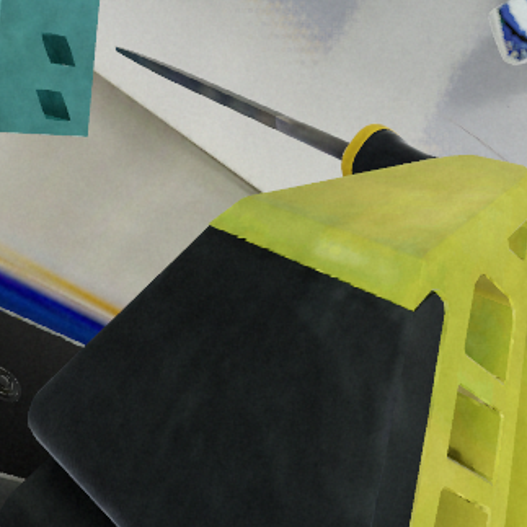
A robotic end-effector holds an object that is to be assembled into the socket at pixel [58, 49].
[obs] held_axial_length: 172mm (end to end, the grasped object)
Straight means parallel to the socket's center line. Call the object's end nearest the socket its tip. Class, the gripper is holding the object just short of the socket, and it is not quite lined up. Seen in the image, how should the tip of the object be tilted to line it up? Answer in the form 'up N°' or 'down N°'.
down 9°
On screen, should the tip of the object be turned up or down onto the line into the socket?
down
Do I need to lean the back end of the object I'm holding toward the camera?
No.
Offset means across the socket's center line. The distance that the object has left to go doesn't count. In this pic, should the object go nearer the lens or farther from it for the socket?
Nearer
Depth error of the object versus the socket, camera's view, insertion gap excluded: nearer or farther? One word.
farther
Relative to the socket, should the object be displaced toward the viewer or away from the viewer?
Toward the viewer
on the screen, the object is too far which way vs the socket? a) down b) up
b
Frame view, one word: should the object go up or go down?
down
